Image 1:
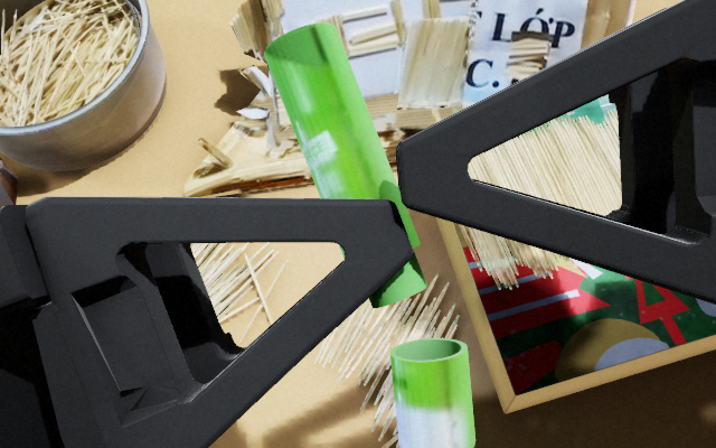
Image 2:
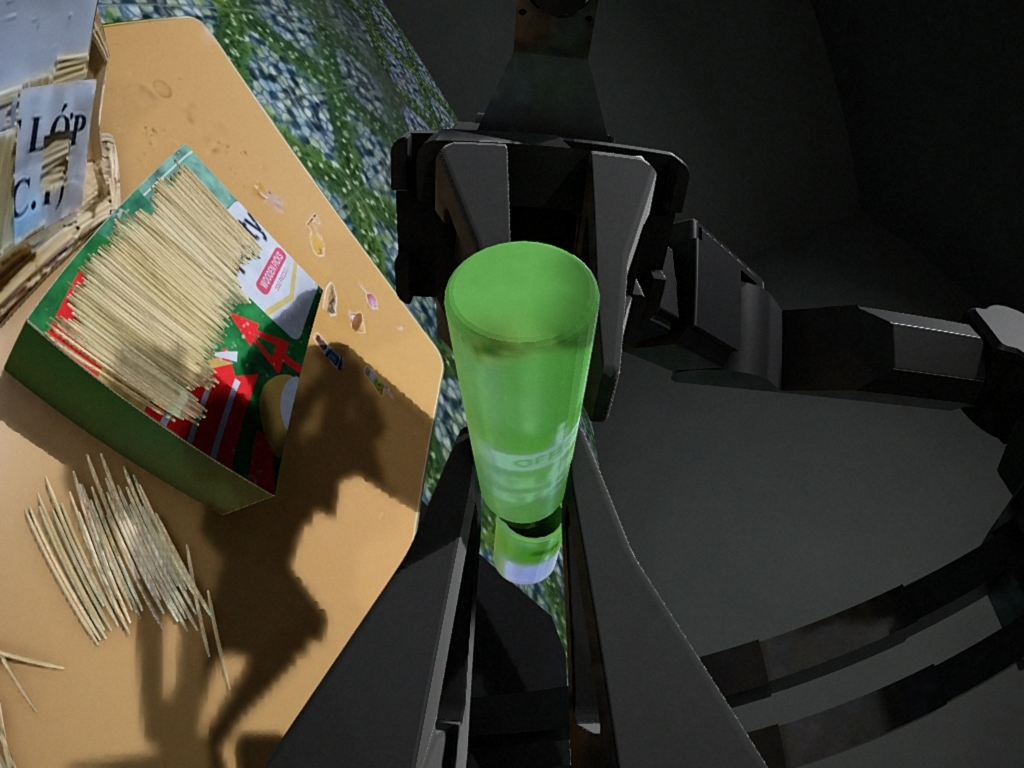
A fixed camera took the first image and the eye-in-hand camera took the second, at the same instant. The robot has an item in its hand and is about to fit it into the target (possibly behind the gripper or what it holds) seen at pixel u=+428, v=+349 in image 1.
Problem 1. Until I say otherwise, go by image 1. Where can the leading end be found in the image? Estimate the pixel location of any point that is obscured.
[400, 296]
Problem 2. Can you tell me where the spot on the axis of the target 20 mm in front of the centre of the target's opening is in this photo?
[420, 269]
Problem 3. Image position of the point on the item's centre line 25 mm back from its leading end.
[363, 202]
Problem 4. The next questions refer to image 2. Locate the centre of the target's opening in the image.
[532, 512]
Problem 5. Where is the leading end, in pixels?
[523, 499]
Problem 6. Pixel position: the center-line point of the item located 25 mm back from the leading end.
[523, 452]
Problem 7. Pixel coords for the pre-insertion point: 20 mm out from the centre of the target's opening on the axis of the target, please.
[541, 463]
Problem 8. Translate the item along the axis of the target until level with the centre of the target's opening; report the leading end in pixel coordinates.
[519, 529]
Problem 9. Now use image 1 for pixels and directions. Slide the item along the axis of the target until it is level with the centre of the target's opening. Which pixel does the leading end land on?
[405, 347]
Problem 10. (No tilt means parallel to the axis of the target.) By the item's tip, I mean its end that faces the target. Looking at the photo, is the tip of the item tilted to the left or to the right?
To the right.
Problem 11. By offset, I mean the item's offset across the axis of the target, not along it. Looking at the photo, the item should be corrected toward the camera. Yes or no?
Yes
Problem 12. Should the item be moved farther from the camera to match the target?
No
